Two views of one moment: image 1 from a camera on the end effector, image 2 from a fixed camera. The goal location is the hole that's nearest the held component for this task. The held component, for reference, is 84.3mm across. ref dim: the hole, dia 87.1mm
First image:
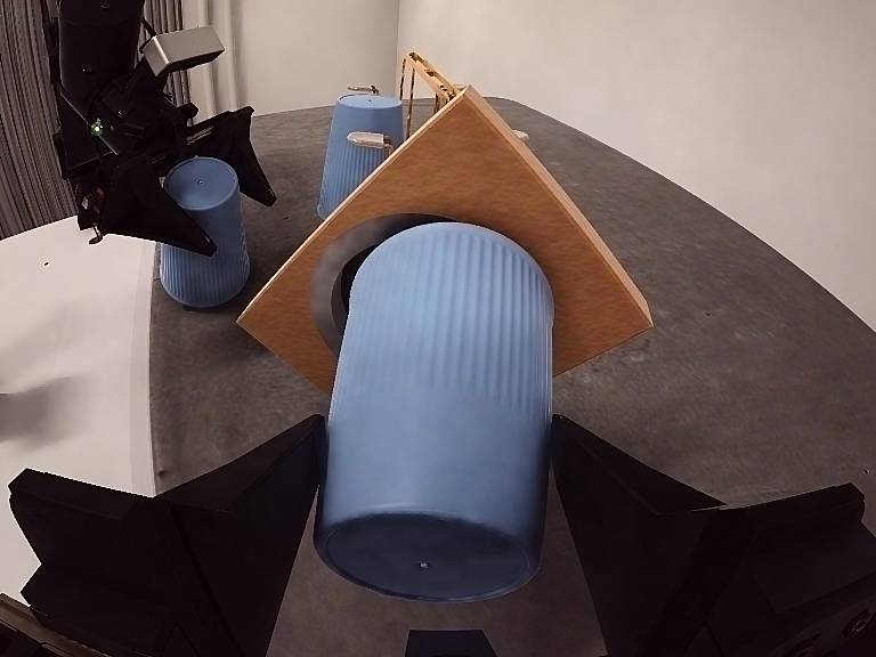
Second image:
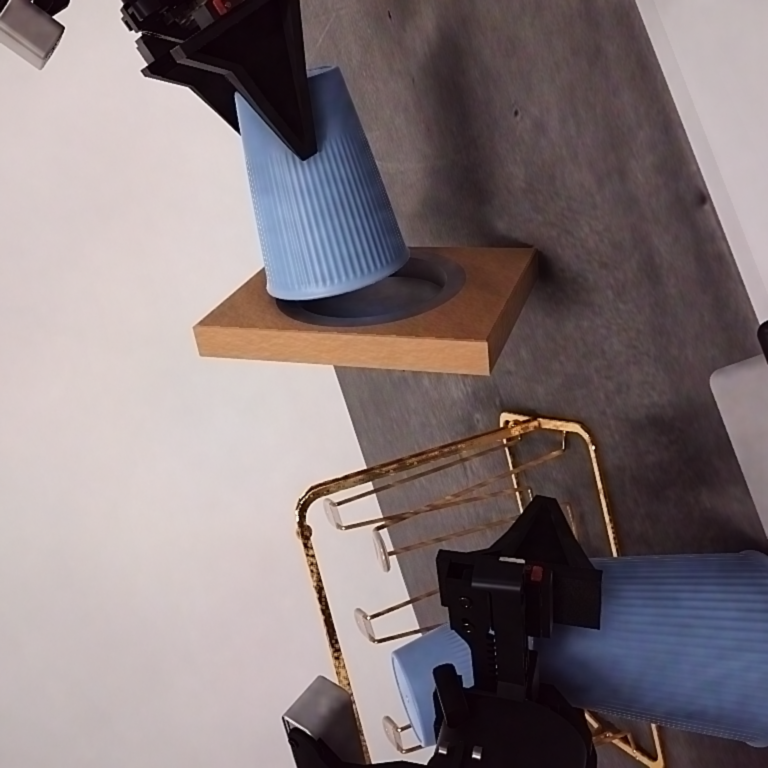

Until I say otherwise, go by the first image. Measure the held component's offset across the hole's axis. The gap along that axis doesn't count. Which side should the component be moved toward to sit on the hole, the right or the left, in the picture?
left
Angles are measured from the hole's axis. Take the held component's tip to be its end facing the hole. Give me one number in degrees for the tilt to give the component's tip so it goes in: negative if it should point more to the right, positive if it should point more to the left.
-4°
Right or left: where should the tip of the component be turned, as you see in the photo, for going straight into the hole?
right
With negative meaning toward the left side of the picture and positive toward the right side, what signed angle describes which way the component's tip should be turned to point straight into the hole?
+4°
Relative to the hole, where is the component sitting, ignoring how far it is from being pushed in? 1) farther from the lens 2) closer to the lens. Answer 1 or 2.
2
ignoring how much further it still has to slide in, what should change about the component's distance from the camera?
make it farther
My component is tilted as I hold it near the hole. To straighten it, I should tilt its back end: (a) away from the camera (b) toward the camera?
a
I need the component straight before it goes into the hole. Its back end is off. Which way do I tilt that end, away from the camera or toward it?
Away from the camera.
